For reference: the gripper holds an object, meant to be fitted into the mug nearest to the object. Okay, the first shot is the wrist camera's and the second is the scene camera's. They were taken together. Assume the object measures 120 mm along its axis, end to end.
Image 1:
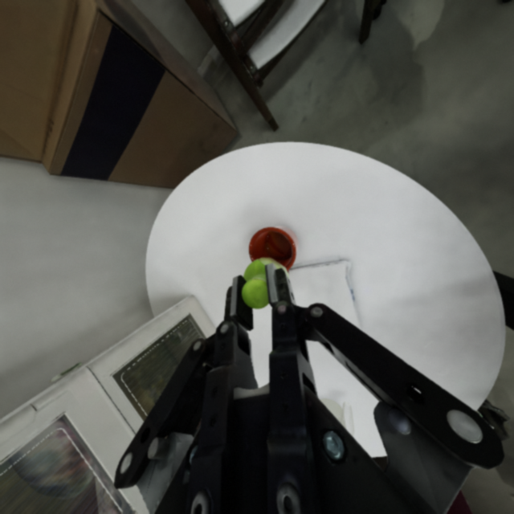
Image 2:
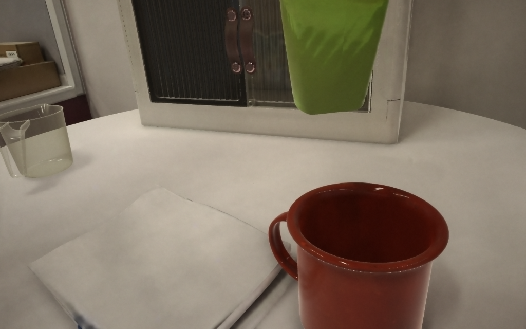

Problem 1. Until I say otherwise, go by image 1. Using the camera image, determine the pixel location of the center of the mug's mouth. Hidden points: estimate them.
(270, 252)
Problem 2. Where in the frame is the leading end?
(273, 269)
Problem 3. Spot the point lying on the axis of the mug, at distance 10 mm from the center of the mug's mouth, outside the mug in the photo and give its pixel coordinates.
(269, 253)
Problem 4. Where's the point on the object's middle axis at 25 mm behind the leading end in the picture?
(271, 271)
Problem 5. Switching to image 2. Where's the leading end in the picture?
(328, 100)
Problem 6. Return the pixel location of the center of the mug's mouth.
(363, 216)
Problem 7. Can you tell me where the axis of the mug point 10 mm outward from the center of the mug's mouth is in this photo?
(364, 201)
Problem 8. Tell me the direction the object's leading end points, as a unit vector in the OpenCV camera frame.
[0.07, 0.77, 0.64]
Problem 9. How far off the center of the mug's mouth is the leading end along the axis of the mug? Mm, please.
74.3 mm
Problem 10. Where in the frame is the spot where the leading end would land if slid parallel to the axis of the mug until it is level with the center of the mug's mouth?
(326, 230)
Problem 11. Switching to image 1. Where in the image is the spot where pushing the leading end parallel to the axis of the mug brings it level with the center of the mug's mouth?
(285, 255)
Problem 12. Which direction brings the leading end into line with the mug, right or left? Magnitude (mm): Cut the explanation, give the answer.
26.8 mm left
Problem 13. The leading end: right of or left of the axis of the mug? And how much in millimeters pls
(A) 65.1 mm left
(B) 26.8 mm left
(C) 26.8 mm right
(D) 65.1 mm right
C
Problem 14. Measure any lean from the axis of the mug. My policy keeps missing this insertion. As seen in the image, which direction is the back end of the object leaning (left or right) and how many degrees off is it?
Right, 9 degrees
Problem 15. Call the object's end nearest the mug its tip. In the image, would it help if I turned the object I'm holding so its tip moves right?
Yes
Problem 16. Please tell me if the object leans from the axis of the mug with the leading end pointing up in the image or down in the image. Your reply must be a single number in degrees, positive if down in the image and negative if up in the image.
13
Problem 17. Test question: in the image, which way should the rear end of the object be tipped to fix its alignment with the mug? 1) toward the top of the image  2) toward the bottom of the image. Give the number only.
2
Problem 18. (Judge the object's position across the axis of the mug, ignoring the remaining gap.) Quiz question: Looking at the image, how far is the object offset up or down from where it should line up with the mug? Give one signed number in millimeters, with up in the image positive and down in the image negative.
-2.5 mm
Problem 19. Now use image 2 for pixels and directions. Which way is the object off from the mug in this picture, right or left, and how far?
Left, 20.4 mm
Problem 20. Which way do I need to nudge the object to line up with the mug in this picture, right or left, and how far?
Right, 20.4 mm
